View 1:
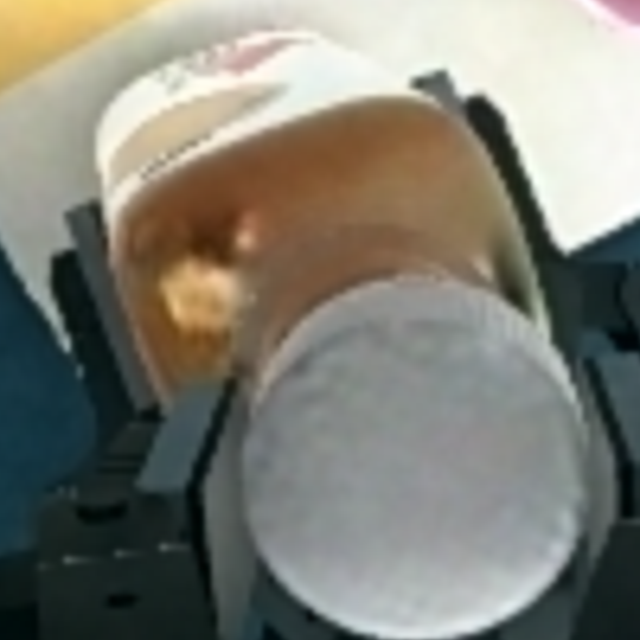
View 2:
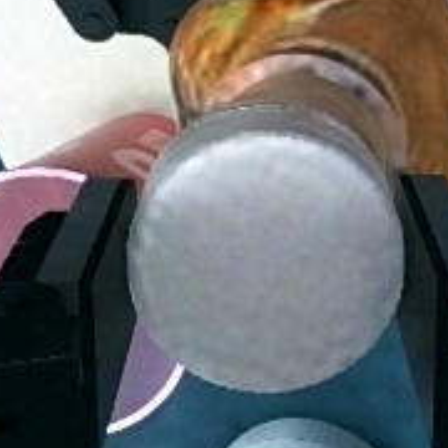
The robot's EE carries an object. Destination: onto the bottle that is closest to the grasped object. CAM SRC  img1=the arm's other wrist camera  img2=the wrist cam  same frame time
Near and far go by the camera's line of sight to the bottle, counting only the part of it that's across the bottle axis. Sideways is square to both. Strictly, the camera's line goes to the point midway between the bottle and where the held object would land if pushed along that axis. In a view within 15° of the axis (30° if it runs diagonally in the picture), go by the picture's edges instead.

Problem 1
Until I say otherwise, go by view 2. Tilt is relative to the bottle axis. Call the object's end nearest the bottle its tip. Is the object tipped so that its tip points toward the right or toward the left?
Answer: Its tip points toward the left.
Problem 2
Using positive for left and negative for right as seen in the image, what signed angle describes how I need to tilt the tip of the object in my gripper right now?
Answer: -10.7°
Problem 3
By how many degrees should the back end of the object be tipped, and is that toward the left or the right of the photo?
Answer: 10.7°, toward the left.
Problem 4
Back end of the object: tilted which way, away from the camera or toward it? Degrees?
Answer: Toward the camera, 6.3°
